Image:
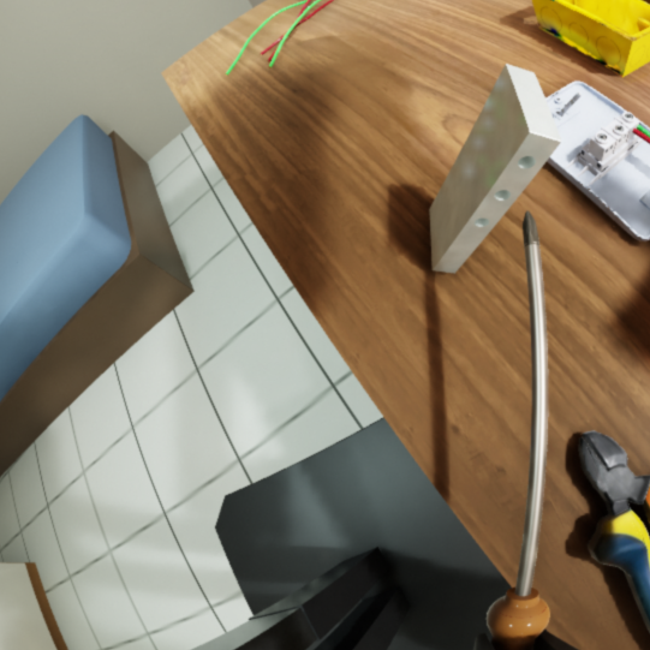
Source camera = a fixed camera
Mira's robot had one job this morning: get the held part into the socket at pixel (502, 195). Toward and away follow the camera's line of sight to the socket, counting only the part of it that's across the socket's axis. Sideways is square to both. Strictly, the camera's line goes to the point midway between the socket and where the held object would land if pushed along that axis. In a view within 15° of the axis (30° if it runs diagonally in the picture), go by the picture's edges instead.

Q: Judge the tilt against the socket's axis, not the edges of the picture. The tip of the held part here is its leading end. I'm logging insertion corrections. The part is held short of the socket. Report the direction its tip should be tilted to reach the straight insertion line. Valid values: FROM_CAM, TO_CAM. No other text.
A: FROM_CAM
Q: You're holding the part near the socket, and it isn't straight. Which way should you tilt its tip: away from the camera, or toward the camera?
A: away
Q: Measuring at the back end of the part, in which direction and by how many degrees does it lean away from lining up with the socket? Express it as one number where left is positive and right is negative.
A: +3°
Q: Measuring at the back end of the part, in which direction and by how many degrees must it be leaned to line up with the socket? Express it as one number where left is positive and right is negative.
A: -3°
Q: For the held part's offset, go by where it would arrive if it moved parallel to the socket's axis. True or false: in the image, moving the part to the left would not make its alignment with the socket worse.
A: True
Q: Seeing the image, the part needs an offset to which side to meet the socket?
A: The left
